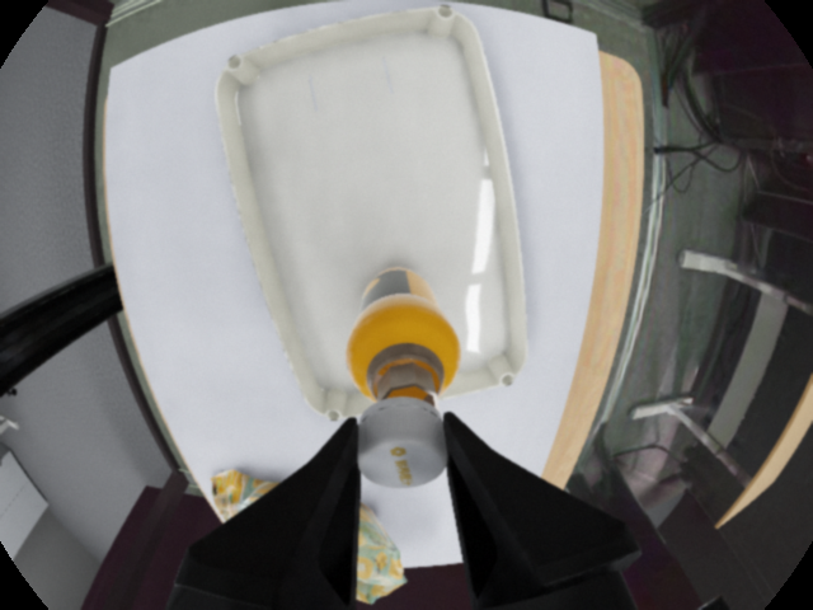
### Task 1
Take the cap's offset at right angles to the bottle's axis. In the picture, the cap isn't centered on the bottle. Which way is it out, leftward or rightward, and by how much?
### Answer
Leftward, 4 mm

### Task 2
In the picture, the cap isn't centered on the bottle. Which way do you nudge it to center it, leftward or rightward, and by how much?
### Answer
Rightward, 4 mm

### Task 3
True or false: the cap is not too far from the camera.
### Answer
True

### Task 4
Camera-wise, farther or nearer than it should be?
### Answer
Nearer

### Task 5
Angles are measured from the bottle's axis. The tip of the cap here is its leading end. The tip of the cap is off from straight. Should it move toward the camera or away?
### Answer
away

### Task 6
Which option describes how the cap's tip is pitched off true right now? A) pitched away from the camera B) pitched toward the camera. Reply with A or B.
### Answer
B
